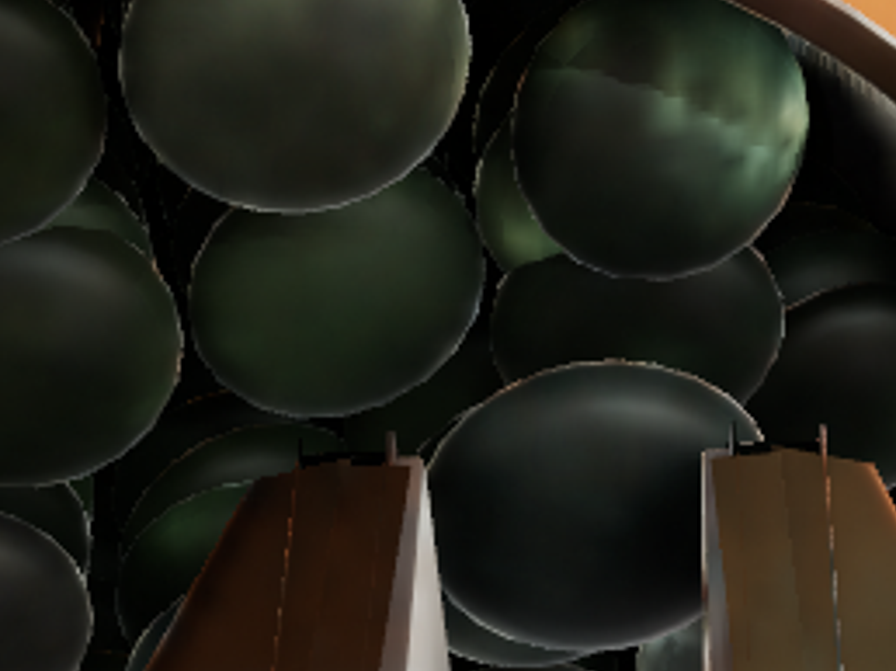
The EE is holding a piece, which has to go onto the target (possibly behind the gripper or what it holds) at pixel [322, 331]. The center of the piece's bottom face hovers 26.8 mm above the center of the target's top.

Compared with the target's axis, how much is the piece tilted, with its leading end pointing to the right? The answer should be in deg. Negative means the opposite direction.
6
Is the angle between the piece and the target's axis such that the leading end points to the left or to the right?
right
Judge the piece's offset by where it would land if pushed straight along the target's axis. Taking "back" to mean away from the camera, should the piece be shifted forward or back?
back
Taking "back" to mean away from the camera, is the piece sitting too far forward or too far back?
too far forward
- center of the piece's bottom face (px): (595,489)
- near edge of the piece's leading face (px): (561,352)
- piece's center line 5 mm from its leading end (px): (605,546)
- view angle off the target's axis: 36°
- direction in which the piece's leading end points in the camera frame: [-0.15, -0.62, 0.77]
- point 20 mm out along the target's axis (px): (366,520)
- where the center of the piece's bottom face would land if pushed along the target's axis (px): (507,238)
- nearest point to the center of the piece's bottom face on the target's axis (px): (384,594)
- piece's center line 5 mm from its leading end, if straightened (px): (614,544)
